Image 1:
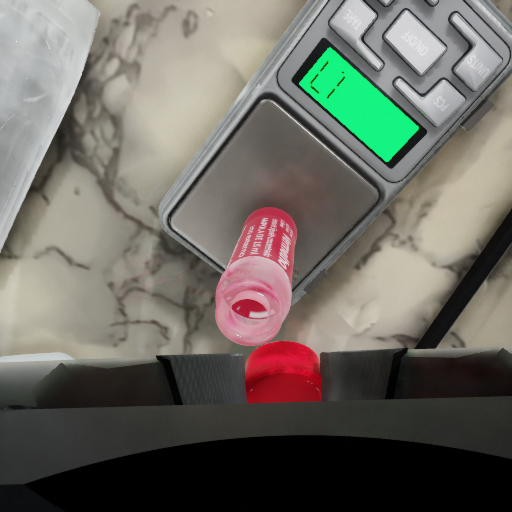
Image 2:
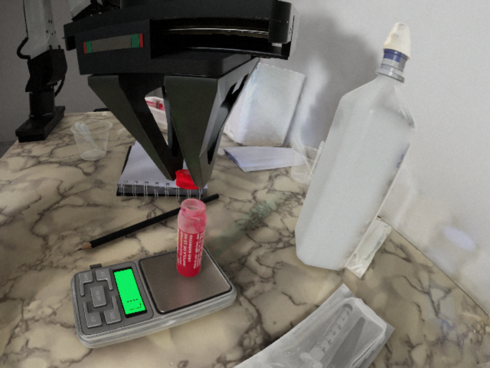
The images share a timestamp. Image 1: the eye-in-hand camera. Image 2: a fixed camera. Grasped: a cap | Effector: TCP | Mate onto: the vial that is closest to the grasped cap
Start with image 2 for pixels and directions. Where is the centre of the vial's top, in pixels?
(193, 205)
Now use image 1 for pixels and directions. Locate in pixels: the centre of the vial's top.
(248, 318)
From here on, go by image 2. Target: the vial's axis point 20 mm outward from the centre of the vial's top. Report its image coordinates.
(196, 176)
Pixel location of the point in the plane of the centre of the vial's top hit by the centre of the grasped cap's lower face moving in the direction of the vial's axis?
(187, 195)
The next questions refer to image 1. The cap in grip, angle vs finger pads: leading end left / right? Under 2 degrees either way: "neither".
neither
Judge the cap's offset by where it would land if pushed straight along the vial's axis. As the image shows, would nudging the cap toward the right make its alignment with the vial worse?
Yes
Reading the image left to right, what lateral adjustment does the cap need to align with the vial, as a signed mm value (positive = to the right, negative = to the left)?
-9 mm
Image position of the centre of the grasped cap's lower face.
(282, 364)
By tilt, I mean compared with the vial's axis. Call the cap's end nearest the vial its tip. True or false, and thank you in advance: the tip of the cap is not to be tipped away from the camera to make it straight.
False
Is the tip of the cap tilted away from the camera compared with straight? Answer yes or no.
no
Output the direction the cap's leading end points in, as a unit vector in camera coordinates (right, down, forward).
[0.01, -0.61, 0.79]
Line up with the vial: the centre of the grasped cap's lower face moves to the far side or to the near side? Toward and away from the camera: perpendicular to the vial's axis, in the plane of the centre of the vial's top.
near side
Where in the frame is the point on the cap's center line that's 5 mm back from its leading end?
(283, 383)
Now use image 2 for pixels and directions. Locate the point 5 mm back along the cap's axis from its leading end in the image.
(189, 178)
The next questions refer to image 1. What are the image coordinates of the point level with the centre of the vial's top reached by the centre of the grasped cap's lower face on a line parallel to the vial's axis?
(284, 346)
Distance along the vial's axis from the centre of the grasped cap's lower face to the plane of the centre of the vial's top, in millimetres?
7 mm
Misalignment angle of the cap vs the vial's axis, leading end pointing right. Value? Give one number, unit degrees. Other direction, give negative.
-7.8
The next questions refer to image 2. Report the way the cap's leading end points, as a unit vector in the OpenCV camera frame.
[-0.18, 0.96, 0.20]
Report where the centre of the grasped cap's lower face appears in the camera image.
(188, 186)
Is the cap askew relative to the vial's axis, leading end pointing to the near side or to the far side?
near side
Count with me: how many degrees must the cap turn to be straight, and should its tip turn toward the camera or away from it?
16.5 degrees, away from the camera.
